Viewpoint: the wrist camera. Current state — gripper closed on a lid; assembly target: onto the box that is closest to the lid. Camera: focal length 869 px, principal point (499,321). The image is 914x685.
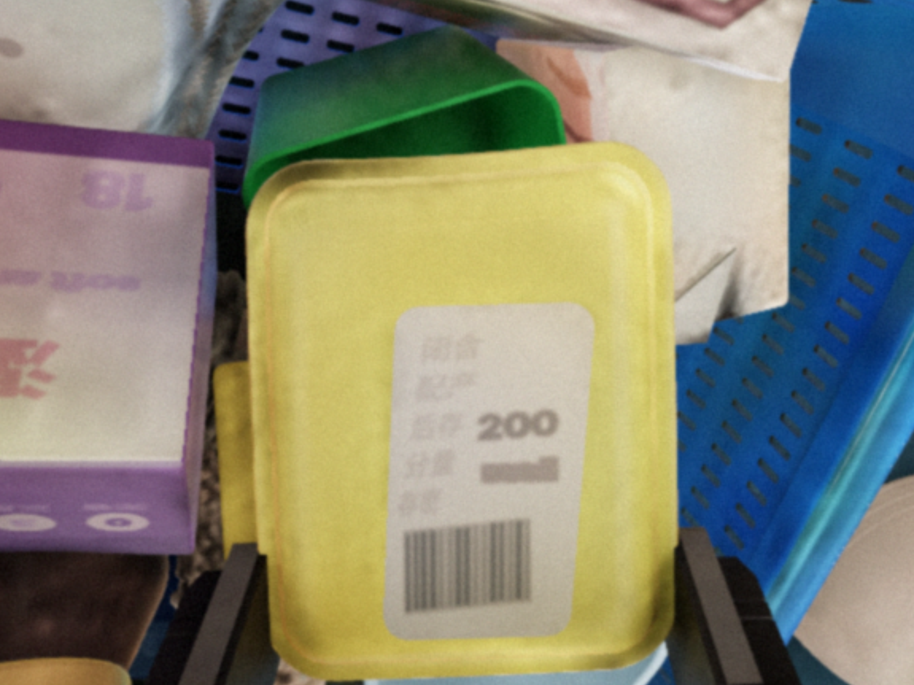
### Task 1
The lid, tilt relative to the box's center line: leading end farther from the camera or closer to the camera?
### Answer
Farther
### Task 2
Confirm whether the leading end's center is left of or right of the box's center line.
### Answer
Left
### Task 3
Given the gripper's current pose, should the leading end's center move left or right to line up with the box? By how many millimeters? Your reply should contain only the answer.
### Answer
8.3 mm right
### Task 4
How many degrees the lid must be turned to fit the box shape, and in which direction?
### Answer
14° counterclockwise
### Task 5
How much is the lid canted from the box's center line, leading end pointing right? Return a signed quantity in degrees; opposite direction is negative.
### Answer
5
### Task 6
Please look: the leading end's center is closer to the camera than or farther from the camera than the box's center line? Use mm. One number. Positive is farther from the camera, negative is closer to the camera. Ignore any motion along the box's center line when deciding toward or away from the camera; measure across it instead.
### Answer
-3.8
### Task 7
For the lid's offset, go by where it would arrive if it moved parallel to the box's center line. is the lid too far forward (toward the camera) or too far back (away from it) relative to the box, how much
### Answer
too far forward, 3.8 mm
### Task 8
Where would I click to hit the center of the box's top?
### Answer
(445,293)
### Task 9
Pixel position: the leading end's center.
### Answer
(445,412)
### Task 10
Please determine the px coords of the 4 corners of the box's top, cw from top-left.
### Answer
(225,164), (552,65), (612,391), (357,478)
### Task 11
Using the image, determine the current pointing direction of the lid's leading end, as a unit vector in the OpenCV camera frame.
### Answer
[0.00, -0.07, 1.00]
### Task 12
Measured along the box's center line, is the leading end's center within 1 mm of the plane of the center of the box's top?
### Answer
No
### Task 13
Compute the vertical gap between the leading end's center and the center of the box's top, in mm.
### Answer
45.2
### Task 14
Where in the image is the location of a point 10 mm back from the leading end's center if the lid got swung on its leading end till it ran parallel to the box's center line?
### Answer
(457,447)
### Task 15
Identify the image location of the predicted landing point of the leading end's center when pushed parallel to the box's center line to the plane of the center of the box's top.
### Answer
(404,292)
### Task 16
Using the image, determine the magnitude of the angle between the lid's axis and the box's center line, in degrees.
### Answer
30
